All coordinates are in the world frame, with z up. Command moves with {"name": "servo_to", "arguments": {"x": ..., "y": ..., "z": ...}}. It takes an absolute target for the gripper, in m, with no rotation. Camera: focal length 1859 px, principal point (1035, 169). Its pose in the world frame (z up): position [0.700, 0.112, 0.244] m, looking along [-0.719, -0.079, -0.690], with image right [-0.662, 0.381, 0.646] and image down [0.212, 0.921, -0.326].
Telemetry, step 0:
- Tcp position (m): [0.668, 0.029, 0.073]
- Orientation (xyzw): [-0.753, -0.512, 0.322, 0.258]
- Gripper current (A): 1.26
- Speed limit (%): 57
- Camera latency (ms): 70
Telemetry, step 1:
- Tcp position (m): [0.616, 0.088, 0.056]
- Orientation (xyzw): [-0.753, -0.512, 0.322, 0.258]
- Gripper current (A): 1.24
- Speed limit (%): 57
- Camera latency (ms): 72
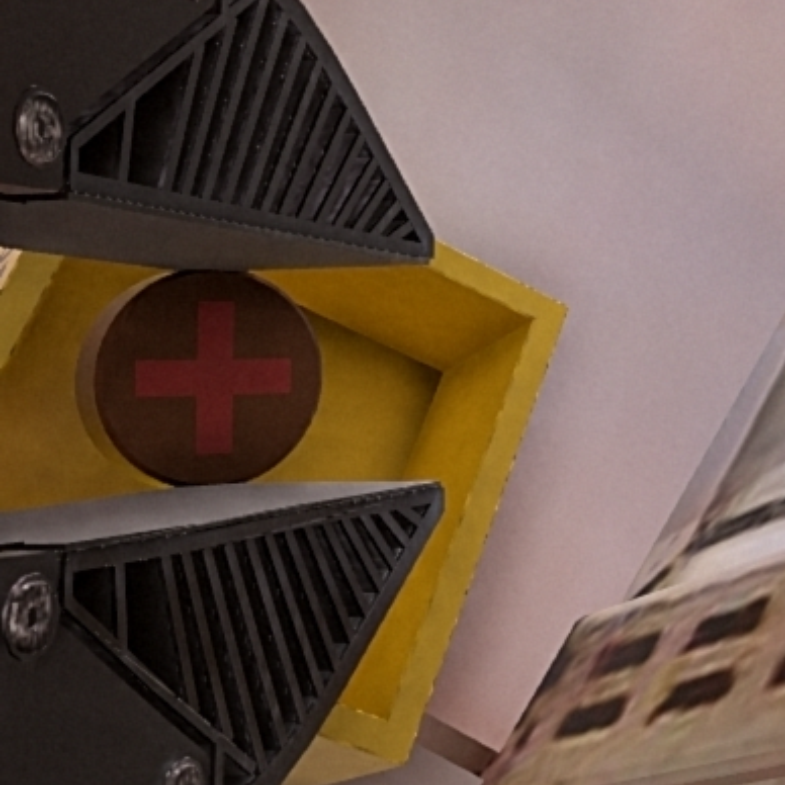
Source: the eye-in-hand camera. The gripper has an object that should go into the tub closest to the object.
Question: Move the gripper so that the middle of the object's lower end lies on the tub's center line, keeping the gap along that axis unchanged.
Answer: {"name": "servo_to", "arguments": {"x": 0.606, "y": 0.093, "z": 0.056}}
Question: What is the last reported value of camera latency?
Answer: 72 ms
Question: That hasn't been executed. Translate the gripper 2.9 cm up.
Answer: {"name": "servo_to", "arguments": {"x": 0.616, "y": 0.088, "z": 0.085}}
